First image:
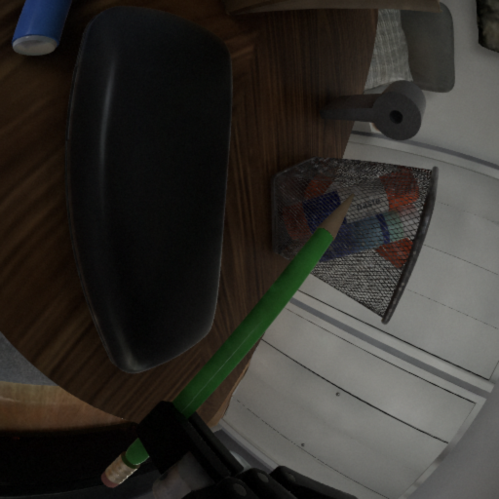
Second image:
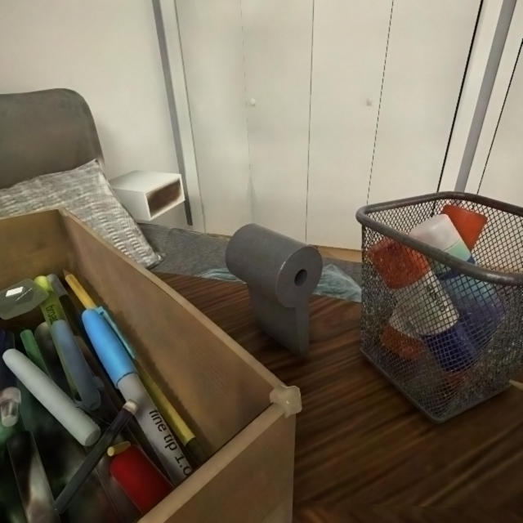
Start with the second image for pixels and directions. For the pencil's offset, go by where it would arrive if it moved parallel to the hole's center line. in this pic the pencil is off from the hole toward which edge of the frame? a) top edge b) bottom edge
a

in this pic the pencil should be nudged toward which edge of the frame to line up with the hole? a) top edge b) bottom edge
b

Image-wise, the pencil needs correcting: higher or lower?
Lower

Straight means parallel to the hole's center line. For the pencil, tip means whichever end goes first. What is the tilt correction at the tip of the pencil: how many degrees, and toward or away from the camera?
13° away from the camera

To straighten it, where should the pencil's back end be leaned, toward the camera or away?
It should be leaned toward the camera.

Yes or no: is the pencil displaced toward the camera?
Yes

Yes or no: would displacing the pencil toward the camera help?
No

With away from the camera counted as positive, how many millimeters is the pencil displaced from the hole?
-2.6 mm
